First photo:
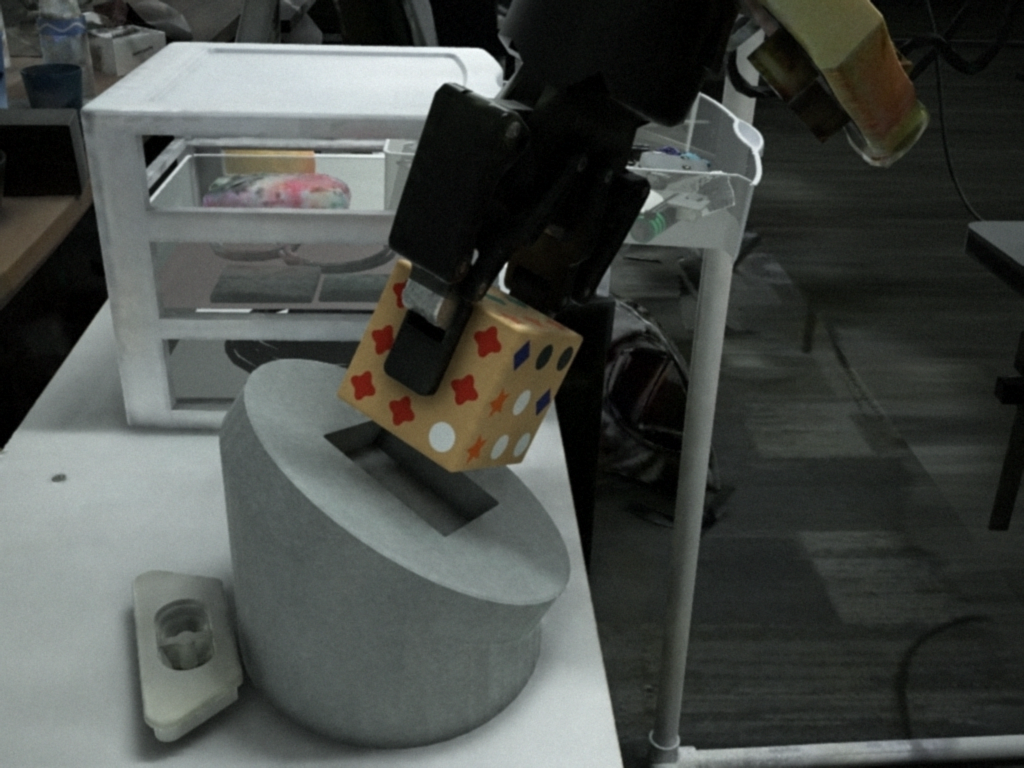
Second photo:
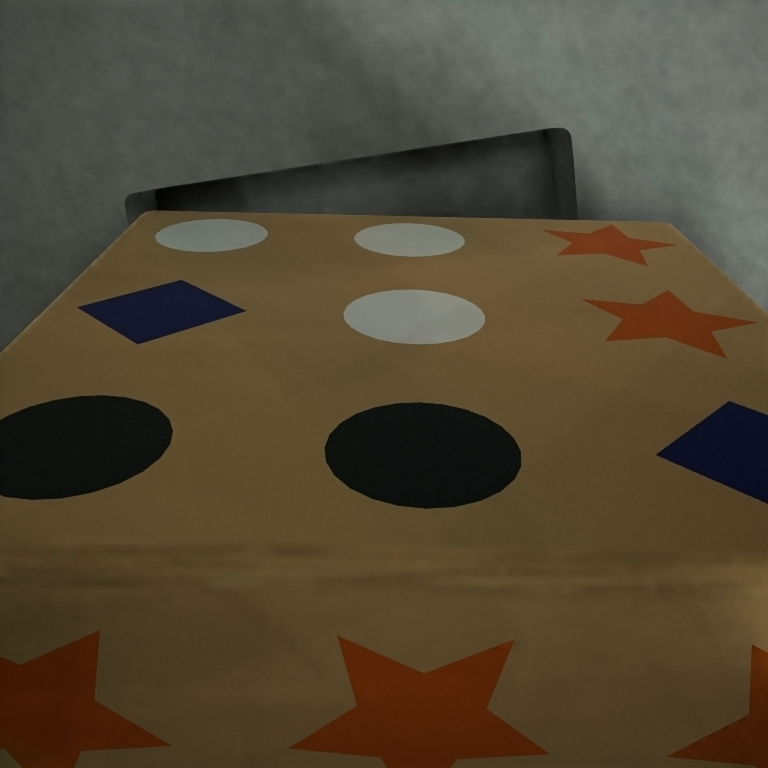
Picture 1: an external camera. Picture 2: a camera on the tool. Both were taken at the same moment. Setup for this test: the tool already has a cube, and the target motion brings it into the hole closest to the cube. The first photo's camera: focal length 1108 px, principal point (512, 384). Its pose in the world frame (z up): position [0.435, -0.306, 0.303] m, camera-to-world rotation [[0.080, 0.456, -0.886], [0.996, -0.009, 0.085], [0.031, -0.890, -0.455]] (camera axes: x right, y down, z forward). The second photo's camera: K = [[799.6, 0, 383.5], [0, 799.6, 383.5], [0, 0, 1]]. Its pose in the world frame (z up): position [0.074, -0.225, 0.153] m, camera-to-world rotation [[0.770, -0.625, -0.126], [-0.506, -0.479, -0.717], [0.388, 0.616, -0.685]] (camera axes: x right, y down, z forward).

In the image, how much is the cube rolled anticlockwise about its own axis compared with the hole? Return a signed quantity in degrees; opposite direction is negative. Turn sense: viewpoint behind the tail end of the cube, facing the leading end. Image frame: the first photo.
-10
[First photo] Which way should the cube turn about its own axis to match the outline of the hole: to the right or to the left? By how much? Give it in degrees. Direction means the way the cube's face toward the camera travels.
10° right
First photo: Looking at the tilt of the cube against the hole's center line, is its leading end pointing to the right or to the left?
Right
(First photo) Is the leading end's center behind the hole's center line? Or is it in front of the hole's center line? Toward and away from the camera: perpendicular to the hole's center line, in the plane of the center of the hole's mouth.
In front
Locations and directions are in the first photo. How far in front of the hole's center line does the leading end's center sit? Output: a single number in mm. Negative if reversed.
2
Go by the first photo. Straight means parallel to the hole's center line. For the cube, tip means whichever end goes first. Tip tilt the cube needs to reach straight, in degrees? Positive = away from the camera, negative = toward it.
+4°
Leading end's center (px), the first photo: (431, 431)
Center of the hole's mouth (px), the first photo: (415, 471)
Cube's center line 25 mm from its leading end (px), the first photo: (458, 375)
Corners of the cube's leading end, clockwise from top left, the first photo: (334, 396), (414, 395), (521, 464), (451, 474)
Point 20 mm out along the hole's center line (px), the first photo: (442, 431)
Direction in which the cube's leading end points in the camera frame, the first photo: [-0.43, 0.88, 0.21]
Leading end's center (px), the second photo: (399, 440)
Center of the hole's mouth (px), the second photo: (377, 374)
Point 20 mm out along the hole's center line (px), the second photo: (377, 424)
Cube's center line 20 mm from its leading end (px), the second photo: (401, 542)
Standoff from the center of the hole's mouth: 18 mm
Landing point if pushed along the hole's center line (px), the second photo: (396, 393)
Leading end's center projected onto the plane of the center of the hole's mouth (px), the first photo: (406, 467)
